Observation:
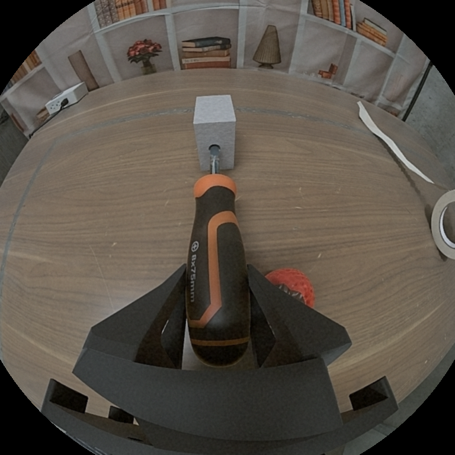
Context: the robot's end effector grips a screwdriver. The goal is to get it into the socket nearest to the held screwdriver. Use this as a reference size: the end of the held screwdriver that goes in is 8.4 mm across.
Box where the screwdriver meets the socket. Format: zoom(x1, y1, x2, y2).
zoom(160, 100, 260, 200)
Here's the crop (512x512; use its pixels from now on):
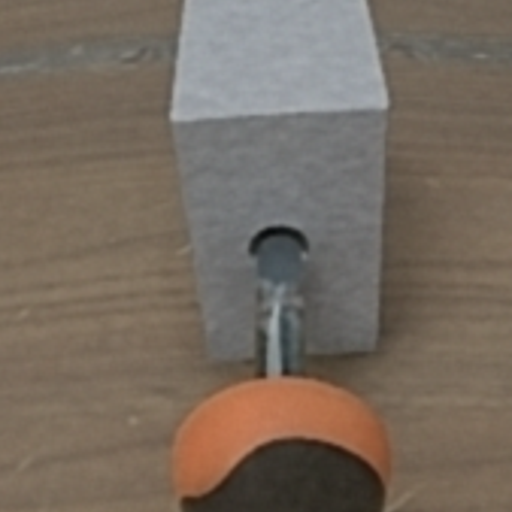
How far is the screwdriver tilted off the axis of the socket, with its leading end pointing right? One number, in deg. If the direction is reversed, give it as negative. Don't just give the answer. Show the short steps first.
Leading end at (279, 252)
50 mm back along its center line: (281, 451)
If it were straight, that would be at (290, 464)
The difference has a component of 7.4 px left
At about 6.56 px/mm, that's 7.4 / 6.56 = 1.1 mm
Its rear end leans asin(1.1 / 50) = 1° that way, so its leading end points right
Final answer: 1
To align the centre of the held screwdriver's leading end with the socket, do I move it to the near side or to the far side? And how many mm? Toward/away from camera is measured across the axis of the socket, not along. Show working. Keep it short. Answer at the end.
Leading end at (279, 252), socket at (279, 248)
Gap along the axis ≈ 1.6 mm
Pushed straight in, it lands at (279, 246)
Its miss has a component of 1.6 px to the near side
Scale that way ≈ 3.94 px/mm
Offset = 1.6 / 3.94 = 0.4 mm
Final answer: 0.4 mm to the far side
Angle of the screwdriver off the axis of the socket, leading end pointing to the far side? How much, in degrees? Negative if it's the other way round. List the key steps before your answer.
Leading end at (279, 252)
50 mm back along its center line: (281, 451)
If it were straight, that would be at (290, 464)
The difference has a component of 12.7 px to the near side
At about 3.87 px/mm, that's 12.7 / 3.87 = 3.3 mm
Its rear end leans asin(3.3 / 50) = 4° that way, so its leading end points to the far side
Final answer: 4
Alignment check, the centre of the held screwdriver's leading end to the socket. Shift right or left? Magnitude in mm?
0.1 mm left
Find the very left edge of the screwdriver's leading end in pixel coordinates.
(257, 253)
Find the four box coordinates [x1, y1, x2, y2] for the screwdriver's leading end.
[257, 234, 302, 269]
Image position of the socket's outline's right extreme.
(309, 246)
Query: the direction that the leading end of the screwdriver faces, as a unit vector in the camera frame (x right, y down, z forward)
[-0.05, -0.88, 0.47]
